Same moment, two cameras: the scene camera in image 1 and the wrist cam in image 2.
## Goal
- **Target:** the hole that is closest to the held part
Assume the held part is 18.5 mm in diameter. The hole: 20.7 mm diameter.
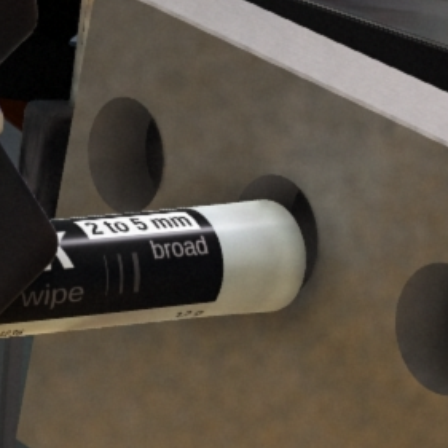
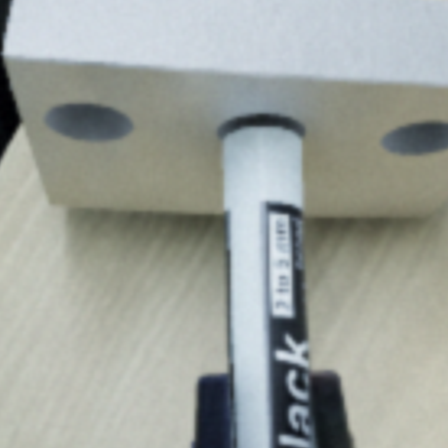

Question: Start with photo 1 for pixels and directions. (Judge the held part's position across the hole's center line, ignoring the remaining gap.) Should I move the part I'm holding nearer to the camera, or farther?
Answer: I should move it nearer.
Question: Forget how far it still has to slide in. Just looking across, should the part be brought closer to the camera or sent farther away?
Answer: closer
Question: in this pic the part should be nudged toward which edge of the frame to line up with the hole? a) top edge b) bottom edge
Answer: a
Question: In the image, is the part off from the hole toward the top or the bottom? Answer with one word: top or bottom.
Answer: bottom
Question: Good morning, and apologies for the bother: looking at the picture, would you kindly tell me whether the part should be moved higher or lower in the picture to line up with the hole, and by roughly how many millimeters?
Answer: Higher, by 3 mm
